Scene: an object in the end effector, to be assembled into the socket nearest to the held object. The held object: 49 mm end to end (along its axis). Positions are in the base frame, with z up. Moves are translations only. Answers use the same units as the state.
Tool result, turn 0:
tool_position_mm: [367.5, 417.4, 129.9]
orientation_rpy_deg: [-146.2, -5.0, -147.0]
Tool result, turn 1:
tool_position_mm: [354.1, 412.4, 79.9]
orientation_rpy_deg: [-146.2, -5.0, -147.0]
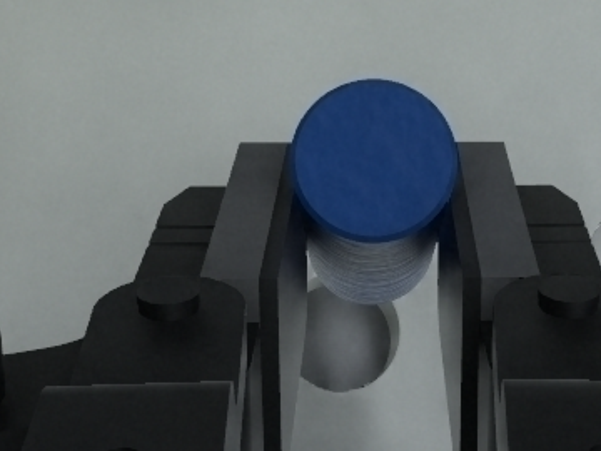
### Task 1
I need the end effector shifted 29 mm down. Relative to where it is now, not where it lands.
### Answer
[0.0, 0.0, -29.0]
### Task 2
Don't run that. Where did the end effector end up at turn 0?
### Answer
[367.5, 417.4, 129.9]
